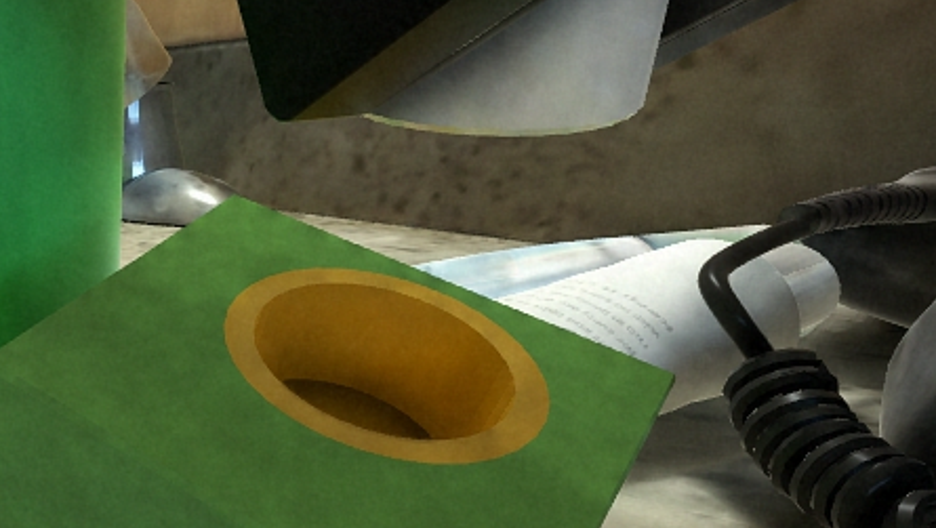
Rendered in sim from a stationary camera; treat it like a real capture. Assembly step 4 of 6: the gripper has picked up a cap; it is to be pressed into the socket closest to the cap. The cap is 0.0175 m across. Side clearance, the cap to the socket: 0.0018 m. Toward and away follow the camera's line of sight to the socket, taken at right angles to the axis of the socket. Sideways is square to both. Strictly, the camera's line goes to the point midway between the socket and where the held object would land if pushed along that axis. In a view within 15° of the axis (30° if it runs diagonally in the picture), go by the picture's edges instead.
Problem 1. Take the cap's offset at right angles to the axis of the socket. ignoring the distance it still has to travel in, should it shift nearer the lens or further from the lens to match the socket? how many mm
further from the lens, 3.3 mm
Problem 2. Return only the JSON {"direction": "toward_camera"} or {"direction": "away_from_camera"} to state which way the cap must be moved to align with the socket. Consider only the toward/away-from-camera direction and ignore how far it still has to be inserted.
{"direction": "away_from_camera"}
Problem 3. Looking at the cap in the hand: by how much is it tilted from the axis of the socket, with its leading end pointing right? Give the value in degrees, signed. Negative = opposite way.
11
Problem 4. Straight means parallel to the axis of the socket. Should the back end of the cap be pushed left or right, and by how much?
Right, 11°
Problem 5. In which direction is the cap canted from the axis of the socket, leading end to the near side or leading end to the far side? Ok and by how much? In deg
near side, 6 degrees
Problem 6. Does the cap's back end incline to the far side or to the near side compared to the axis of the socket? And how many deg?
far side, 6 degrees
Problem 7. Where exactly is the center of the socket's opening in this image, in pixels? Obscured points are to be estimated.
(380, 353)
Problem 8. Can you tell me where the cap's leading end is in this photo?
(478, 103)
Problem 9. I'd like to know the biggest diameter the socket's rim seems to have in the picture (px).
271 px
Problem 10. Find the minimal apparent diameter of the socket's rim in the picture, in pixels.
140 px
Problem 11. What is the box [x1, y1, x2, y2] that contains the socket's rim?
[254, 282, 515, 439]
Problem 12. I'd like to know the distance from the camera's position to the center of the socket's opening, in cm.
8.3 cm
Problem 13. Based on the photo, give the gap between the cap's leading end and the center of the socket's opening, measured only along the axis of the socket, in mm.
22.6 mm
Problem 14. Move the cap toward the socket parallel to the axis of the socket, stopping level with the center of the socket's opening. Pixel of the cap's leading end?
(358, 368)
